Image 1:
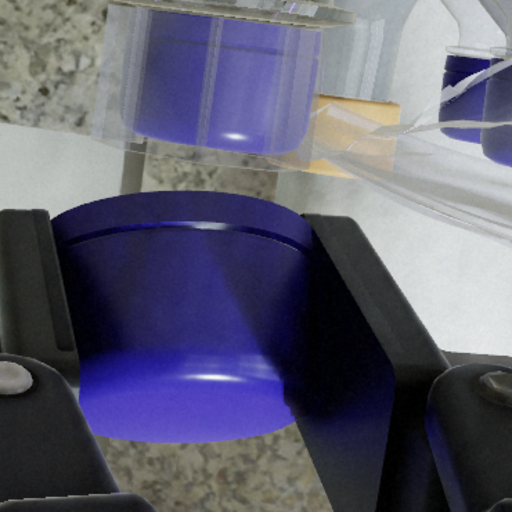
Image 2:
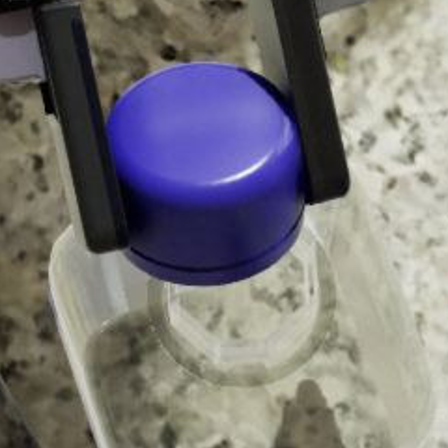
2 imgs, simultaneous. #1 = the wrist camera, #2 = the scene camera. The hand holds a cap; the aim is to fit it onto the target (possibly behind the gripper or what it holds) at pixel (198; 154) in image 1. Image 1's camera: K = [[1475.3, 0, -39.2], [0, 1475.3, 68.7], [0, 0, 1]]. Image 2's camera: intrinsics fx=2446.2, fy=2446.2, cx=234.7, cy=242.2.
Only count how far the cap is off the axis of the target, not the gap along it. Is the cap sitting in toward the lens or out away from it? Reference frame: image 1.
in

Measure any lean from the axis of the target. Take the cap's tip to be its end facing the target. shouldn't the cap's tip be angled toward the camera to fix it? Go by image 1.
yes

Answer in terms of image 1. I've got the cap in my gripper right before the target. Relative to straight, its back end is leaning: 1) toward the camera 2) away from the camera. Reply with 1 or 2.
1
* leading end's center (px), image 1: (173, 240)
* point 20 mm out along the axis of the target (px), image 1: (175, 320)
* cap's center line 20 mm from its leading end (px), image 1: (180, 418)
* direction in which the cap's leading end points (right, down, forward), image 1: [0.02, -0.89, 0.45]
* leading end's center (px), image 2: (207, 212)
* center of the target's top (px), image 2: (241, 272)
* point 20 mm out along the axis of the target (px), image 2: (242, 246)
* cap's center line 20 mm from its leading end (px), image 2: (199, 122)
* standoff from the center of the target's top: 9.4 mm
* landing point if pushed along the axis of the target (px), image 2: (207, 225)
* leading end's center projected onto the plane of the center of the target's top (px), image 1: (184, 158)
